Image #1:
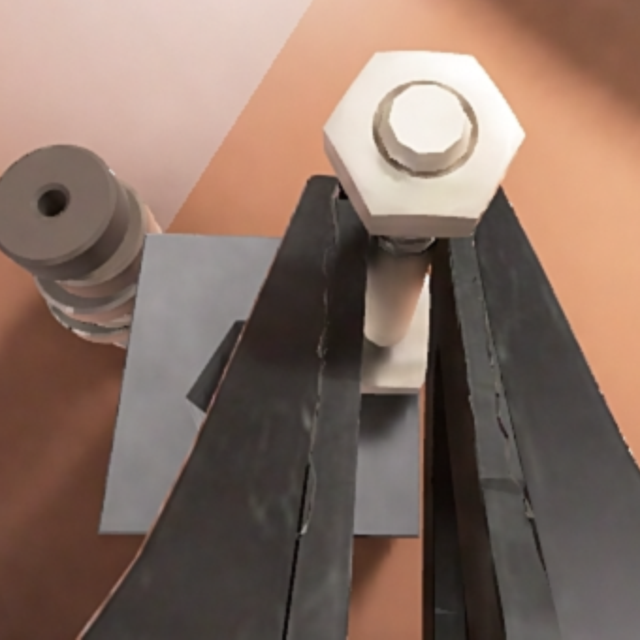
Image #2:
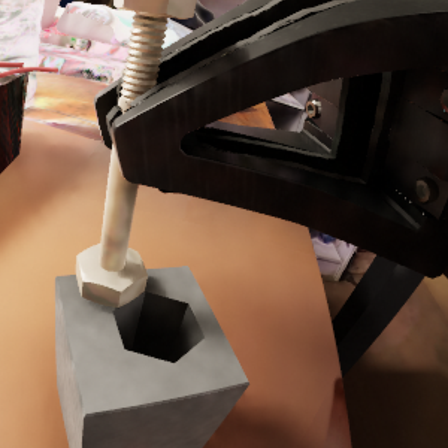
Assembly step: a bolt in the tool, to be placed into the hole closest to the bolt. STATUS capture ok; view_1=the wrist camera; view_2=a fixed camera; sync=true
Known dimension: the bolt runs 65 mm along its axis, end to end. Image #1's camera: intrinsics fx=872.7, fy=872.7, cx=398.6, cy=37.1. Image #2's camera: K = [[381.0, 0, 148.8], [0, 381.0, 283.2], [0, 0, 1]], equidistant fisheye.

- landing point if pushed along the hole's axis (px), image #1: (383, 332)
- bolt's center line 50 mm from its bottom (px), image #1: (410, 201)
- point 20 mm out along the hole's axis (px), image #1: (255, 373)
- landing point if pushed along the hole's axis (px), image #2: (109, 284)
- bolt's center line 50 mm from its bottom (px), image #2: (142, 64)

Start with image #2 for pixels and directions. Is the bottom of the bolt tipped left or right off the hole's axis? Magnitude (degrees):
0 deg

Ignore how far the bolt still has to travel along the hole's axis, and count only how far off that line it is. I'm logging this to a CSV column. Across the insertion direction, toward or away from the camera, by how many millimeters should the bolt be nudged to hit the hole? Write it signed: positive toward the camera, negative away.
9

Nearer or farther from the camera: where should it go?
nearer

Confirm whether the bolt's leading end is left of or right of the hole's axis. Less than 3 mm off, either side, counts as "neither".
left
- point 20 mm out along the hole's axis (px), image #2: (179, 254)
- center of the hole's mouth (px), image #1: (270, 398)
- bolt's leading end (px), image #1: (383, 332)
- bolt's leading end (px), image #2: (109, 283)
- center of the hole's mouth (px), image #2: (158, 324)
